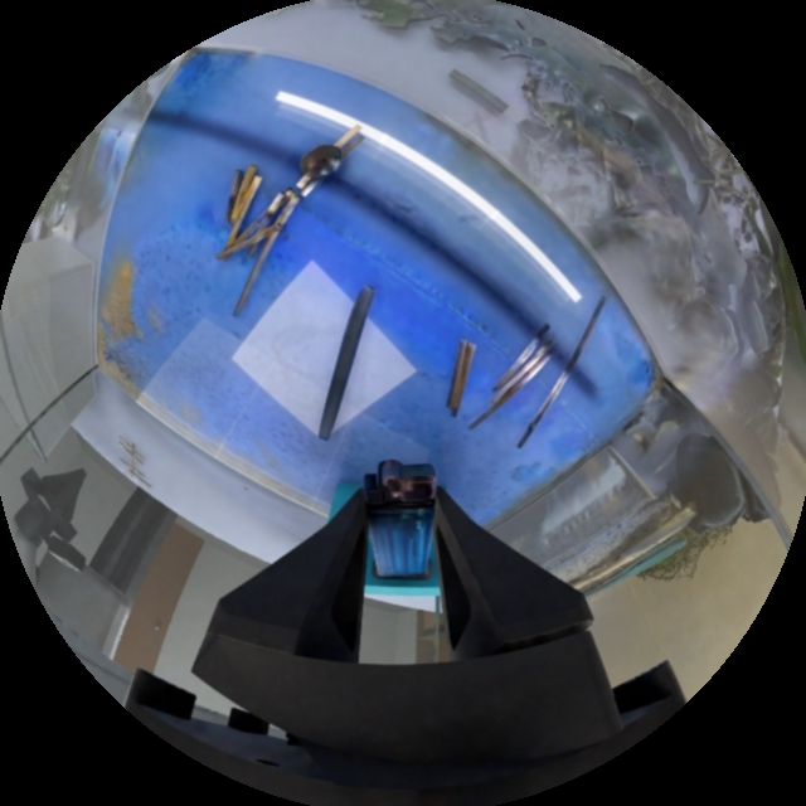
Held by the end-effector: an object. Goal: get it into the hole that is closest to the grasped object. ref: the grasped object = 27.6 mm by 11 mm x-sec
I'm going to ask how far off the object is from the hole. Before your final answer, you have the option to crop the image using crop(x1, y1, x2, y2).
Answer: crop(300, 450, 470, 620)
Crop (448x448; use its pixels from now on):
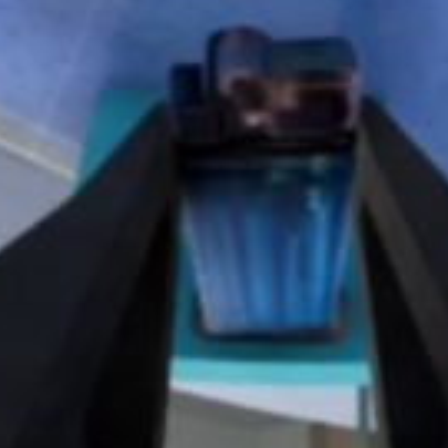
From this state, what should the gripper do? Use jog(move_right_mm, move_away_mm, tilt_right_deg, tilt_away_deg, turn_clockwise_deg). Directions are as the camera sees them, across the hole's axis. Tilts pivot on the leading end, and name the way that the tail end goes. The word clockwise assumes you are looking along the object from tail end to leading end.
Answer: jog(0.3, 0.3, 0, 0, 5)
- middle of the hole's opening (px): [270, 313]
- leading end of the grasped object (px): [268, 312]
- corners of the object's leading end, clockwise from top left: [206, 294], [328, 288], [333, 329], [207, 335]
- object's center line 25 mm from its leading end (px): [267, 263]
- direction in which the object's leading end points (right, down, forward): [0.01, 0.83, 0.55]
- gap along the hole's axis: 0.13 cm
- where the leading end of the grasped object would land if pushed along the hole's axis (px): [269, 315]
